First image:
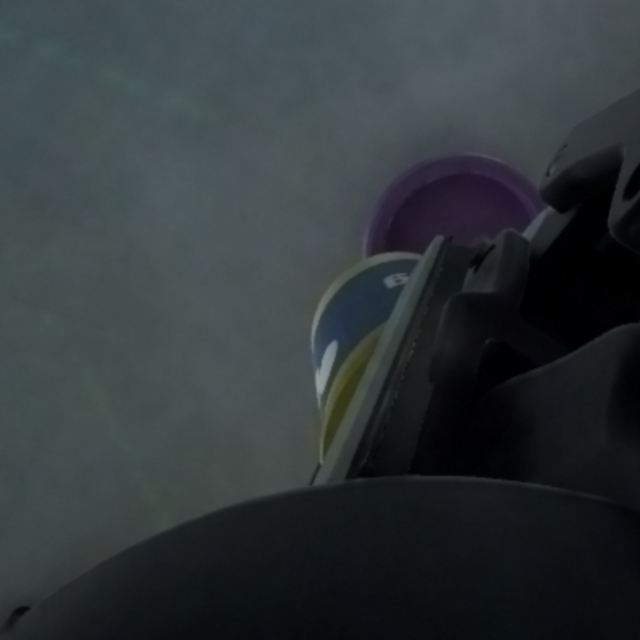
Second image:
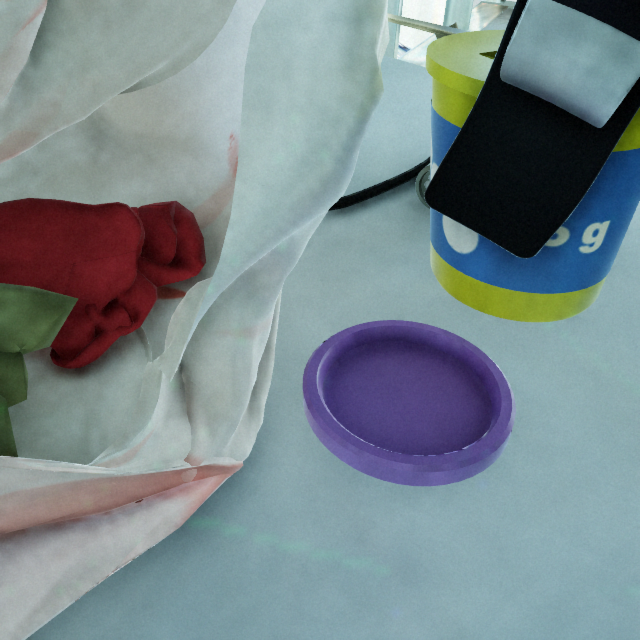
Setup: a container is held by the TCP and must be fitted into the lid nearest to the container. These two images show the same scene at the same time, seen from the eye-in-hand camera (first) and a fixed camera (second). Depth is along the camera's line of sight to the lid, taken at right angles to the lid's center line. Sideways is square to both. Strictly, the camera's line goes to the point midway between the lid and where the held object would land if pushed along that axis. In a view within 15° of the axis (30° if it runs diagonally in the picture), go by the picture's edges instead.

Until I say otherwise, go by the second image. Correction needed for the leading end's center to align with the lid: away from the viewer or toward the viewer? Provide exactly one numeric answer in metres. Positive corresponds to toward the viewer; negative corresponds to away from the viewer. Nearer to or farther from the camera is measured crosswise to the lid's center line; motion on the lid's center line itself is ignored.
0.017

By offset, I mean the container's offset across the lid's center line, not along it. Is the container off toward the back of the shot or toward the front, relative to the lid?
Toward the back

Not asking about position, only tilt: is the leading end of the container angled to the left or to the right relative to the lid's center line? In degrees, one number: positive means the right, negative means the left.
1.5

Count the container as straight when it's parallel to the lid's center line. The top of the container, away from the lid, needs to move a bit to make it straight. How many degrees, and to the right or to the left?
1.5° to the right

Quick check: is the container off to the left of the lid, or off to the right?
It's off to the right.

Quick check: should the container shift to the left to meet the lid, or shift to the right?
It should shift to the left.

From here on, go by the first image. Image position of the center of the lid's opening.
(464, 255)

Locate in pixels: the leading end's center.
(393, 331)

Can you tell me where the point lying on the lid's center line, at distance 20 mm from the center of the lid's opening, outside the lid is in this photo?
(486, 283)

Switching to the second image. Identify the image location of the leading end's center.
(511, 274)

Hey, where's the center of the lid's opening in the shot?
(408, 382)

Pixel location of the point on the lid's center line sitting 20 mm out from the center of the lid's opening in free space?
(420, 315)

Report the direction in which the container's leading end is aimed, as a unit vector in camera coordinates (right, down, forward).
[-0.02, 0.80, 0.60]

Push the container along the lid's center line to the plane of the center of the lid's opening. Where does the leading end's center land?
(488, 356)

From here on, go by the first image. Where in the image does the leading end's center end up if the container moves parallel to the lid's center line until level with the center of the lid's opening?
(375, 291)
